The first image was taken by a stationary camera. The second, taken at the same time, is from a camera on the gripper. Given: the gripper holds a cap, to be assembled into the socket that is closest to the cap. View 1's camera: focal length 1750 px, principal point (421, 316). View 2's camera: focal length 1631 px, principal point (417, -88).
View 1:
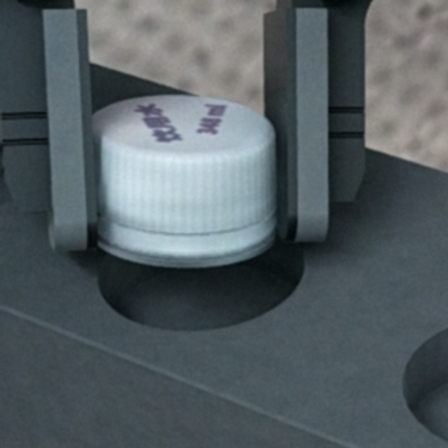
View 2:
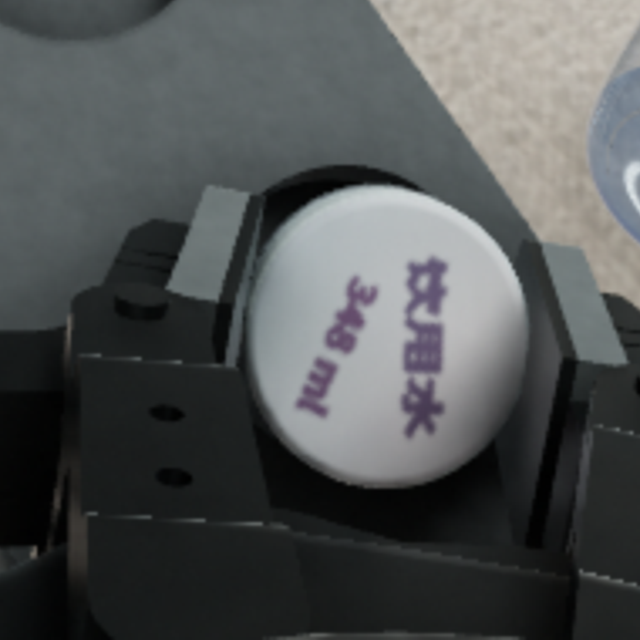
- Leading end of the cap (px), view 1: (183, 230)
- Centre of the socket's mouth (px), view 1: (201, 268)
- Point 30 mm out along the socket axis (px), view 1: (183, 112)
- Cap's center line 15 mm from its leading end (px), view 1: (184, 144)
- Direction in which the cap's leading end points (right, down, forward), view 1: [-0.07, 0.90, 0.42]
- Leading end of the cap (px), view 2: (375, 321)
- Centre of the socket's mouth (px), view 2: (349, 308)
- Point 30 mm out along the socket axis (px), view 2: (406, 280)
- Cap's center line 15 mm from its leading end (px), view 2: (382, 330)
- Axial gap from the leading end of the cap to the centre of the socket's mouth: 7.0 mm
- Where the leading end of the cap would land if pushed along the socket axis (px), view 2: (363, 326)
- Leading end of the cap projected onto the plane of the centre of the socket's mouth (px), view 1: (187, 264)
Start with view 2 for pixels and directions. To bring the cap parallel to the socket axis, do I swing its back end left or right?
Right
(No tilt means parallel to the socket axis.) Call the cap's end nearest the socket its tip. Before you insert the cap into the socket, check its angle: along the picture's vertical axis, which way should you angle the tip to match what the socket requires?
Down
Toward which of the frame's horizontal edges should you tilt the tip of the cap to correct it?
Toward the bottom edge
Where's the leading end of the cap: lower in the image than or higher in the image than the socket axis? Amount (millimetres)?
Lower, 2.0 mm
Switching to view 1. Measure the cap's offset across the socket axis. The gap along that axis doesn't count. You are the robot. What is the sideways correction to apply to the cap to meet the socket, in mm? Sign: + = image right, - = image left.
+2.2 mm
